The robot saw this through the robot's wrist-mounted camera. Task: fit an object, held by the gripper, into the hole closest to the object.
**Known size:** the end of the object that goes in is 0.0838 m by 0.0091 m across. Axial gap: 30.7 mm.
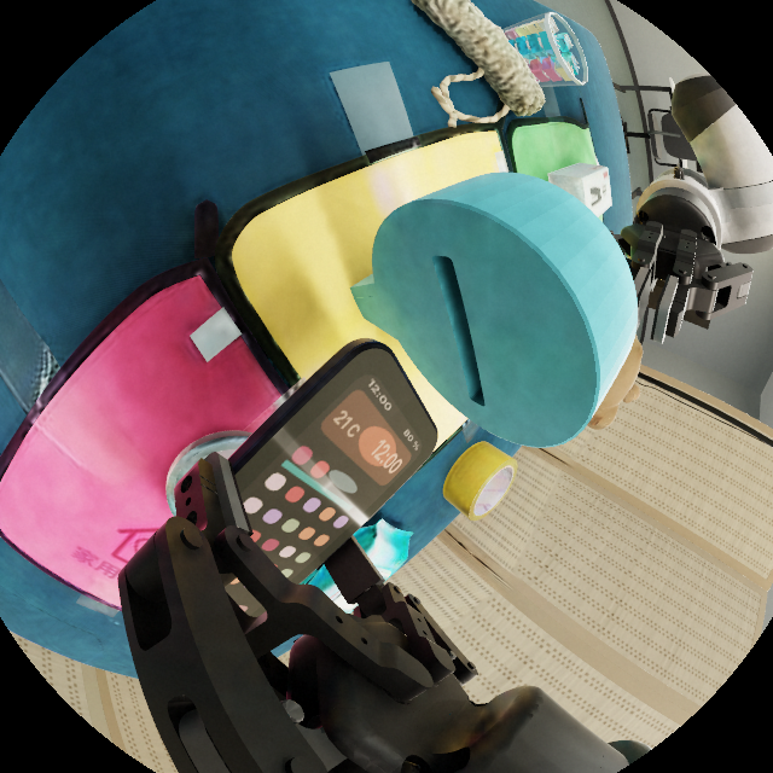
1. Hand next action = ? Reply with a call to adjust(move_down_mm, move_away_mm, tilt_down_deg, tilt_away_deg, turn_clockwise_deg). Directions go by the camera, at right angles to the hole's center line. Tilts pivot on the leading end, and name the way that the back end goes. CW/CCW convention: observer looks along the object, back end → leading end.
adjust(-2.8, -11.8, -6, -4, -1)
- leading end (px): [414, 391]
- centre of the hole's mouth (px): [463, 341]
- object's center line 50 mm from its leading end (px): [337, 469]
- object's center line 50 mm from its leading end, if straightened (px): [329, 462]
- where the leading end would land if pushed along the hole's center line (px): [458, 354]
